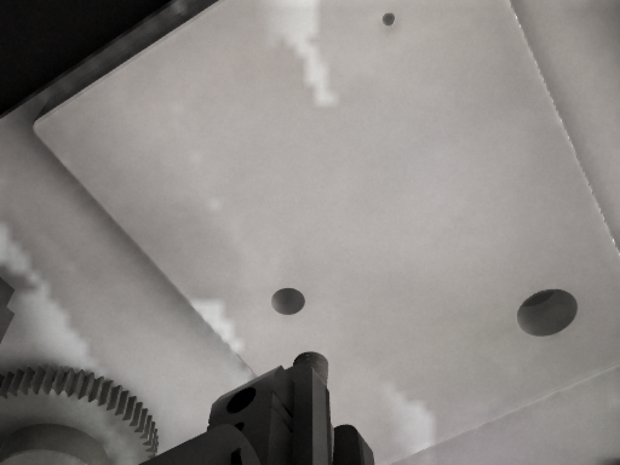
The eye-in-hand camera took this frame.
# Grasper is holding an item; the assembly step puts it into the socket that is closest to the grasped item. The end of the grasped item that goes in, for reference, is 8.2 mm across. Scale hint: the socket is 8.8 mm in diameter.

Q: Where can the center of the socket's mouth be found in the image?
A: x=287, y=301
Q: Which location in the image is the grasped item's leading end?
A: x=310, y=365
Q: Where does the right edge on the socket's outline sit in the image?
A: x=304, y=300
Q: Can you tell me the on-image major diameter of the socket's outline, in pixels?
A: 33 px
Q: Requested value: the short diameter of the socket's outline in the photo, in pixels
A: 26 px
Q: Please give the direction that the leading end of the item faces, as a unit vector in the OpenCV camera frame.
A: [0.08, -0.50, 0.86]
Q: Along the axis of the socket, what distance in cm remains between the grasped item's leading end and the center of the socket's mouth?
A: 3.0 cm
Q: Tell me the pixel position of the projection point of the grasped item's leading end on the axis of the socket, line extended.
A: x=290, y=380
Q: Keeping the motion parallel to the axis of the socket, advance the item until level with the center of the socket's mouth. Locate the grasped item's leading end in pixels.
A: x=305, y=287
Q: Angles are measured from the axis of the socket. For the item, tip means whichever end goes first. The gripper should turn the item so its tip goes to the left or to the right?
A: So the tip goes to the left.
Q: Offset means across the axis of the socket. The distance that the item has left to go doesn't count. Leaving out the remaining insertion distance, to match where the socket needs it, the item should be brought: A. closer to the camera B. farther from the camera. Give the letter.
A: B
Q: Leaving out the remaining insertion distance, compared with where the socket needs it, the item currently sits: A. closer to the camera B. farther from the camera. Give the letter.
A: A
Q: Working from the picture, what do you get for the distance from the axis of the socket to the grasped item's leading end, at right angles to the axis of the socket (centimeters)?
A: 0.7 cm
